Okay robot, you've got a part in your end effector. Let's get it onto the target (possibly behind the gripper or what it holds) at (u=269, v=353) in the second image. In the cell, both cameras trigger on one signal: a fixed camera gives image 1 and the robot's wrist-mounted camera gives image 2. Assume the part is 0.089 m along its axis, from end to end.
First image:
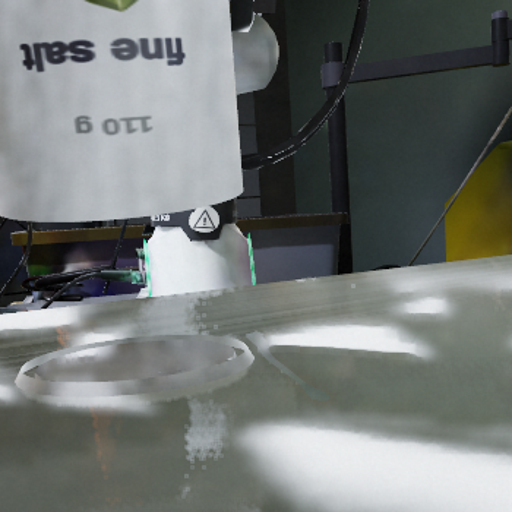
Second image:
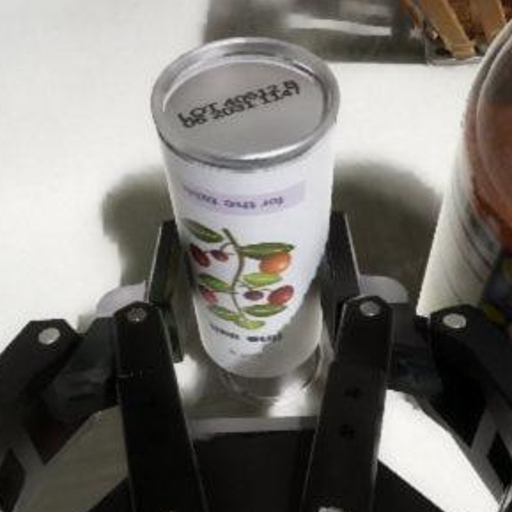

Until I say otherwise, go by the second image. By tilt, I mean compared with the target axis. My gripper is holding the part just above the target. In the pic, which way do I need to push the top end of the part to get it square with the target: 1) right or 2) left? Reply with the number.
2
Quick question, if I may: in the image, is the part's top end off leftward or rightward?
It is off 6° rightward.
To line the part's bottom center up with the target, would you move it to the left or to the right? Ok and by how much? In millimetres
0.3 mm right
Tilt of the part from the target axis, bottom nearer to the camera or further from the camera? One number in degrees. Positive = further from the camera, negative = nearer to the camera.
-8
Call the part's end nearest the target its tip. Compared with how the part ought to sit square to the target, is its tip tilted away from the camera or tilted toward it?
Toward it
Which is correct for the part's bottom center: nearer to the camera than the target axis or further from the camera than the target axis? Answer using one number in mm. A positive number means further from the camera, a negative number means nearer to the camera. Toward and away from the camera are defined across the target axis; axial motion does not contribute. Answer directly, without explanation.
-0.4
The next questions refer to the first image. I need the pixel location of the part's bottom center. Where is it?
(124, 198)
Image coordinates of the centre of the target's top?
(137, 356)
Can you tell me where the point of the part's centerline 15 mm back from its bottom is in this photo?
(113, 107)
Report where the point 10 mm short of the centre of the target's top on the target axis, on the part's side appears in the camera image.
(133, 299)
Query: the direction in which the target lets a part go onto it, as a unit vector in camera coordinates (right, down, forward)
[0.06, 0.99, 0.12]
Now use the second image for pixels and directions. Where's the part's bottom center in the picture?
(260, 324)
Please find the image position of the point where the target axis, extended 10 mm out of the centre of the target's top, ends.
(266, 343)
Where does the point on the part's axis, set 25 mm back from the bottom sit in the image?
(257, 278)
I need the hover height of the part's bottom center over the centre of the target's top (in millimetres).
27.5
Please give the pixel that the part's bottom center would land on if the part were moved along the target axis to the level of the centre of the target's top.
(268, 355)
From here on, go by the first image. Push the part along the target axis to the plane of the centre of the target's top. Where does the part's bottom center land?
(138, 356)
